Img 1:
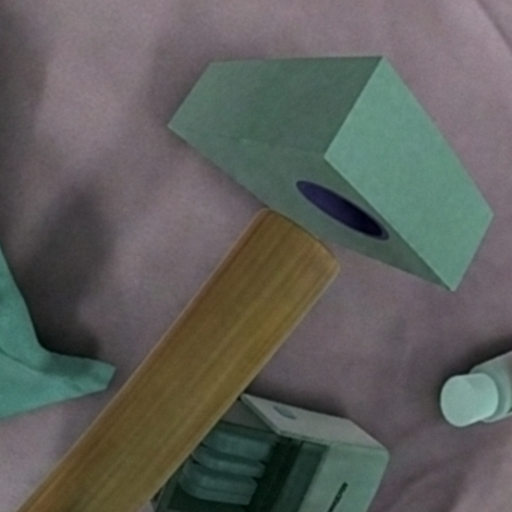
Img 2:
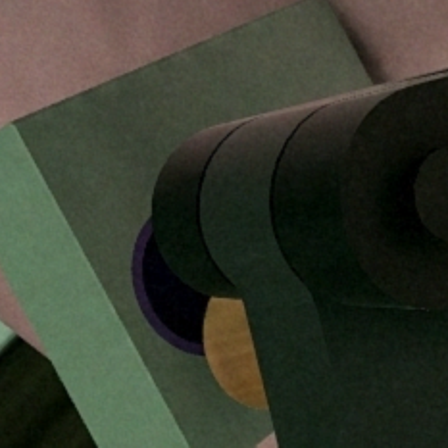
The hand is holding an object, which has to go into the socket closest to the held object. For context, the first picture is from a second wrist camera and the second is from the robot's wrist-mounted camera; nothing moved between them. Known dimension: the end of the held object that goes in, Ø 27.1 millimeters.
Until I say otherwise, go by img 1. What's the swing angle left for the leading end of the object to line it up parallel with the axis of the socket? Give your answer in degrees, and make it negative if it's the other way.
6

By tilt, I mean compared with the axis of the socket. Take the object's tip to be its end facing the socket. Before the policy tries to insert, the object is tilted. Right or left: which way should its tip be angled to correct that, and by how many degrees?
Left, 6 degrees

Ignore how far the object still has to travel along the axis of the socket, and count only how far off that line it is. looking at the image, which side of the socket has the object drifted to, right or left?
left

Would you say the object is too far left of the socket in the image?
Yes

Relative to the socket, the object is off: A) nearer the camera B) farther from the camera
A

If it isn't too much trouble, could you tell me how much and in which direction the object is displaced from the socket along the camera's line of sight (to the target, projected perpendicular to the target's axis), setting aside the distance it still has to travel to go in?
14.2 mm toward the camera
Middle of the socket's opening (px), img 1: (342, 211)
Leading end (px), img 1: (303, 236)
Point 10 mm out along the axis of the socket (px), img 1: (325, 239)
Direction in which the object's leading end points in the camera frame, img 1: [0.62, -0.78, 0.07]
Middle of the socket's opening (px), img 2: (205, 274)
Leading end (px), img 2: (256, 337)
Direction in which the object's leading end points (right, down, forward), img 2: [-0.75, 0.29, 0.60]
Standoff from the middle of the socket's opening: 14.7 mm
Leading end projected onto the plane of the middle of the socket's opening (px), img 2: (214, 351)
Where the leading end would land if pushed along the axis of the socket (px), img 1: (330, 190)
